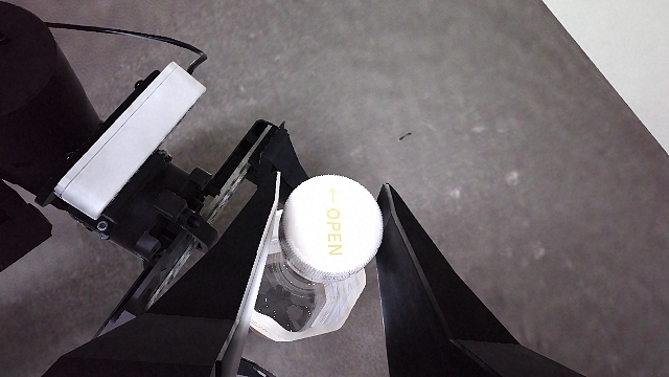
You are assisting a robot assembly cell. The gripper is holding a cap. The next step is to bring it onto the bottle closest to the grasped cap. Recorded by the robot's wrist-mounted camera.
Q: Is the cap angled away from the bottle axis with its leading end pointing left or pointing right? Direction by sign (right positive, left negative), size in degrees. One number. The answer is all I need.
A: -1
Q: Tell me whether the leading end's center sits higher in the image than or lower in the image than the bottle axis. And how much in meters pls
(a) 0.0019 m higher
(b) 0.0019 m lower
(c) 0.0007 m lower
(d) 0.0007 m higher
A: c
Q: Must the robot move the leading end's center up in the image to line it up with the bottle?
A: yes
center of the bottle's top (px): (314, 252)
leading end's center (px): (325, 236)
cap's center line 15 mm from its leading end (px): (334, 221)
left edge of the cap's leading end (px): (277, 233)
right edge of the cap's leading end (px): (370, 238)
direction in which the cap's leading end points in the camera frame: [-0.20, 0.39, 0.90]
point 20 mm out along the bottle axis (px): (322, 240)
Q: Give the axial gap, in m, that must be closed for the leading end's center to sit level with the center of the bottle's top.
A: Can't tell exactly from nearly end-on: about 0.0220 to 0.0390 m. A side view would help.
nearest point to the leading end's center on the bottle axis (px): (327, 234)
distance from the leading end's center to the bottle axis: 0.0010 m
